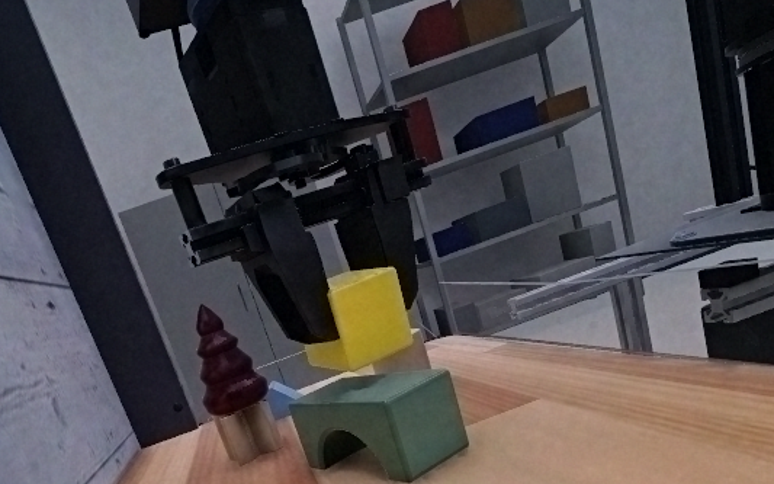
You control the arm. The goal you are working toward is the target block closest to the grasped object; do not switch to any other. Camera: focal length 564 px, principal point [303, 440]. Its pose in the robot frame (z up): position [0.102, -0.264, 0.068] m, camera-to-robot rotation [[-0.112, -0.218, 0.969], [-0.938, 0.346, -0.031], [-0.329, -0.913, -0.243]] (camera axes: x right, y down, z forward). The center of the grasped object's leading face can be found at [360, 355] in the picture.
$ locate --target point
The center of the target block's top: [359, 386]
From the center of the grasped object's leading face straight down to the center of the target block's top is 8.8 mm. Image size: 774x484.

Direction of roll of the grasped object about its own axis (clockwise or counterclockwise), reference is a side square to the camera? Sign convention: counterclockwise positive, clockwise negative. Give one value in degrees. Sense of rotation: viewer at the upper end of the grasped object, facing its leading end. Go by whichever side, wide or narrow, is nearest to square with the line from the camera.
32
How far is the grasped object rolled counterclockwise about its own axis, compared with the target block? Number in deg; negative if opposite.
-5
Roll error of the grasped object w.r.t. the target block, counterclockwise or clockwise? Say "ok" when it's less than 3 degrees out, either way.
clockwise
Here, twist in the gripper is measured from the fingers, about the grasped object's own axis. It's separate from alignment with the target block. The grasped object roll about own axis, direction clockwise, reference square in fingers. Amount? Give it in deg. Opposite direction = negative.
2
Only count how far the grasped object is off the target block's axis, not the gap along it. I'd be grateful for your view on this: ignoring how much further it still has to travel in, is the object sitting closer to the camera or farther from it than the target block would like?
farther
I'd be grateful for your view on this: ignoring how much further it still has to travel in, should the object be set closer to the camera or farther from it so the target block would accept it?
closer
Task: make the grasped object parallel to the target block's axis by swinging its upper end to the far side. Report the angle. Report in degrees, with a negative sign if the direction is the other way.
7
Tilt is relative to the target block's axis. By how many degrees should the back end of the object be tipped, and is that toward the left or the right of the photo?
3°, toward the left.
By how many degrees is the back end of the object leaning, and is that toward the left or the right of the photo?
3°, toward the right.
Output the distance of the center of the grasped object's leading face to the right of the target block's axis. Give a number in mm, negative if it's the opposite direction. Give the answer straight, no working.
3.8
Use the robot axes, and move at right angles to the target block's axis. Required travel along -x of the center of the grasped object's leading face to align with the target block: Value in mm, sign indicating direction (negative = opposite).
11.6
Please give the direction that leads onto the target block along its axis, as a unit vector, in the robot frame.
[0.00, 0.00, -1.00]
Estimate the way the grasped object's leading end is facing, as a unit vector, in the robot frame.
[0.13, 0.03, -0.99]
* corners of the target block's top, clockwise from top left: [285, 403], [342, 376], [449, 366], [384, 400]
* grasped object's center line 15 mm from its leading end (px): [350, 317]
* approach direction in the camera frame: [0.33, 0.91, 0.24]
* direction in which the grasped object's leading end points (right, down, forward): [0.28, 0.89, 0.37]
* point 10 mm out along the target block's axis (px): [351, 360]
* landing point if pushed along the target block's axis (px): [367, 377]
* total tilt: 8 degrees
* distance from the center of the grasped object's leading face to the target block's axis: 12.9 mm
